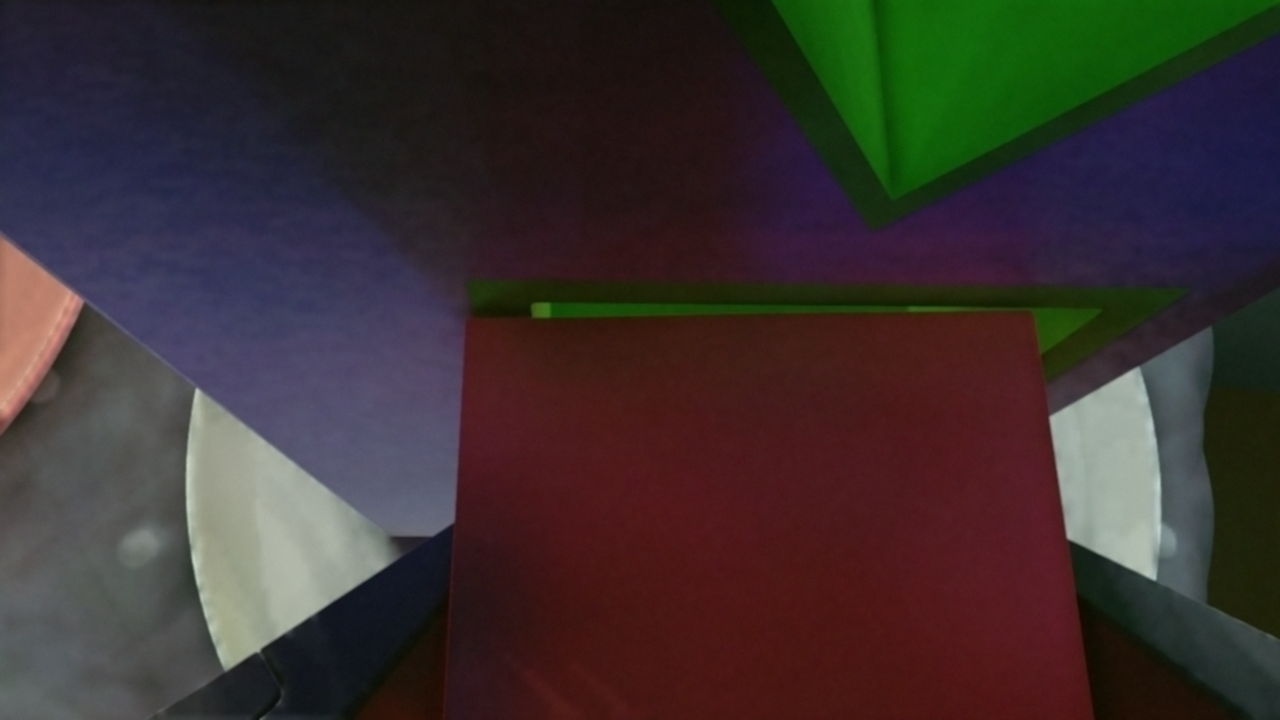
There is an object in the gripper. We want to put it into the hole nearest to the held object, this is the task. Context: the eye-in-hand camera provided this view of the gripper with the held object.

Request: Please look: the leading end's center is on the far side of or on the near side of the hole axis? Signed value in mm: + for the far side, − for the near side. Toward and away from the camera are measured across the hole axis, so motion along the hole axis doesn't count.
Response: -0.7
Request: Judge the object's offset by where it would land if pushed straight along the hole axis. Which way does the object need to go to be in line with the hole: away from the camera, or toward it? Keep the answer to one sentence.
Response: It needs to go away from the camera.
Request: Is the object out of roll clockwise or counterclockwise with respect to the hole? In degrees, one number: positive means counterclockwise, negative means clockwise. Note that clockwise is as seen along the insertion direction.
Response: +5
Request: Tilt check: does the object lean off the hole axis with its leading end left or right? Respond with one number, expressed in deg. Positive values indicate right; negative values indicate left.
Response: 0
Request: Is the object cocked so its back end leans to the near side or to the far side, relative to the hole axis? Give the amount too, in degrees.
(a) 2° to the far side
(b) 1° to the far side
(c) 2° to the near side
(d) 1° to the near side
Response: c
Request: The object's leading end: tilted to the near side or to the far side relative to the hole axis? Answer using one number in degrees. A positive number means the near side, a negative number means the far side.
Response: -2
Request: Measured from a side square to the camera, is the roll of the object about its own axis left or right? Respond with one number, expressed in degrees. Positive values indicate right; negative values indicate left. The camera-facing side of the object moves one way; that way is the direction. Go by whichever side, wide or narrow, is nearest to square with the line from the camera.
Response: +4
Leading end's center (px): (731, 398)
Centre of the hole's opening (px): (770, 387)
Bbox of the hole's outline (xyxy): [530, 302, 1106, 440]
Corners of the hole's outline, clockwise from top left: (530, 302), (1106, 308), (919, 440), (547, 440)
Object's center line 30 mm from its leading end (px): (741, 684)
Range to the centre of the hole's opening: 11.4 cm
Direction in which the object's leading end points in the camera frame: [0.00, -0.94, 0.33]
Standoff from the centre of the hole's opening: 1.2 mm
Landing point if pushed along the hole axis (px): (730, 387)
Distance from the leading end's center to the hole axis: 4.4 mm
